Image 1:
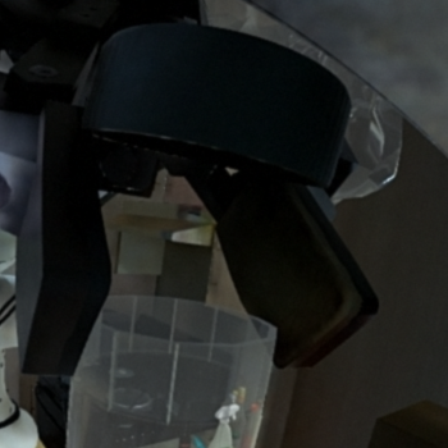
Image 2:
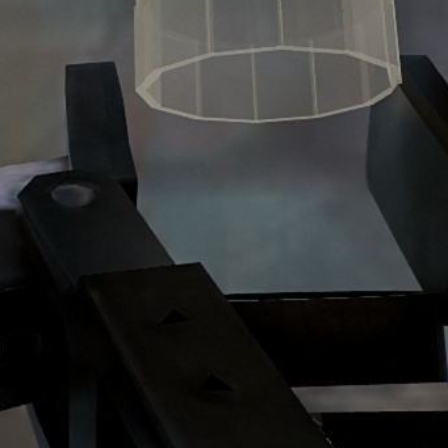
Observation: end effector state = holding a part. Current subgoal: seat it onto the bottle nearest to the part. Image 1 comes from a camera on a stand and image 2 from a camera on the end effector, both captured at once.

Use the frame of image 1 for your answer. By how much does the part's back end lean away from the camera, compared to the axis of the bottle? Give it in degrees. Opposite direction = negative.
-6.2
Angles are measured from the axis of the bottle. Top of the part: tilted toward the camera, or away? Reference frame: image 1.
Toward
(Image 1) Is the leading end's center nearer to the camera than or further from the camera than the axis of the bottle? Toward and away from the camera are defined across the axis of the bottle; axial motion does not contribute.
Nearer
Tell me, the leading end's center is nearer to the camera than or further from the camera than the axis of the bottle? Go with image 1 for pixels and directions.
Nearer
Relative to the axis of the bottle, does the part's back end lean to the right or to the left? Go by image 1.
Right
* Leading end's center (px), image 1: [204, 157]
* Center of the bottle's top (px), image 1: [176, 315]
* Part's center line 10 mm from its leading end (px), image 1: [219, 99]
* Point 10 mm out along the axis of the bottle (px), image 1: [184, 257]
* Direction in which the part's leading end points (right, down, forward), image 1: [-0.23, 0.92, 0.32]
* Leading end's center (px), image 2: [275, 294]
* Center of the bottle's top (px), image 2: [267, 88]
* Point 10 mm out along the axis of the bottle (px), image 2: [271, 161]
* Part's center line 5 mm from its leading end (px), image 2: [277, 334]
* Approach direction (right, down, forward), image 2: [0.00, -0.94, 0.33]
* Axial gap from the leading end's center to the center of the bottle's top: 26.9 mm
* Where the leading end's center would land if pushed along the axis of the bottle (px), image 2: [264, 93]
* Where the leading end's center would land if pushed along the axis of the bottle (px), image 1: [182, 318]
